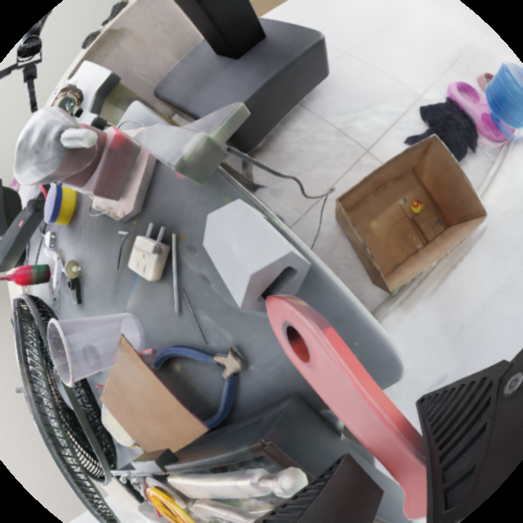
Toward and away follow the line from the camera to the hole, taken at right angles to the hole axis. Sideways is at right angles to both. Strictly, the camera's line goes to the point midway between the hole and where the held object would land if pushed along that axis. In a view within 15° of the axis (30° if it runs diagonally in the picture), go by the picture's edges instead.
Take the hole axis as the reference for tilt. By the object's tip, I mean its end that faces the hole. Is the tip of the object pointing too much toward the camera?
No

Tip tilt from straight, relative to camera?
4° away from the camera.

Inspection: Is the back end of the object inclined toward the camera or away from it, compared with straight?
The back end is inclined 4° toward the camera.

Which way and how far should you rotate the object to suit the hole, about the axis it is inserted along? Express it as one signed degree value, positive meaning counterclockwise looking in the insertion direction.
-22°

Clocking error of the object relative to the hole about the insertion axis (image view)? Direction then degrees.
CCW 22 deg

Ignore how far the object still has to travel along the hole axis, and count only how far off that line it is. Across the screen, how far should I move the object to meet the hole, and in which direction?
6 mm to the right

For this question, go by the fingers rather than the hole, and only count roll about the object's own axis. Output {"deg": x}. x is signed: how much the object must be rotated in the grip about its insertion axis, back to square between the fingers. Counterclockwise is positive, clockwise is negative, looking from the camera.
{"deg": -23}

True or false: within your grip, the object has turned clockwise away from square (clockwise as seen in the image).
False
